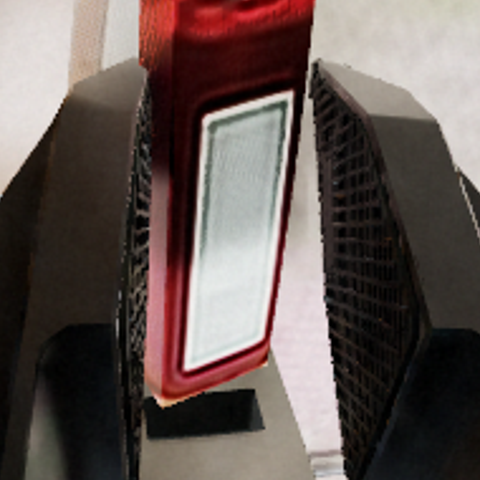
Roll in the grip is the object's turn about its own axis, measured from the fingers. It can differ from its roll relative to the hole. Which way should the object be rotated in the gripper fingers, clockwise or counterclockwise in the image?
Clockwise
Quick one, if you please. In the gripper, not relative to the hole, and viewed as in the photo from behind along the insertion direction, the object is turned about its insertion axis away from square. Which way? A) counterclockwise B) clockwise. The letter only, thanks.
A
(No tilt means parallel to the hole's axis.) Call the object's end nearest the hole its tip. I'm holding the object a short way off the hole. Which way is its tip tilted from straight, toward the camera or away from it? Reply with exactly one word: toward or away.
away
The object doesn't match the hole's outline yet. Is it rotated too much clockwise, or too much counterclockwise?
It's rotated too much counterclockwise.
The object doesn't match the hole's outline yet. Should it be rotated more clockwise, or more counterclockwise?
It should be rotated more clockwise.
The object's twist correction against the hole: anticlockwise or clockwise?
The twist correction is clockwise.
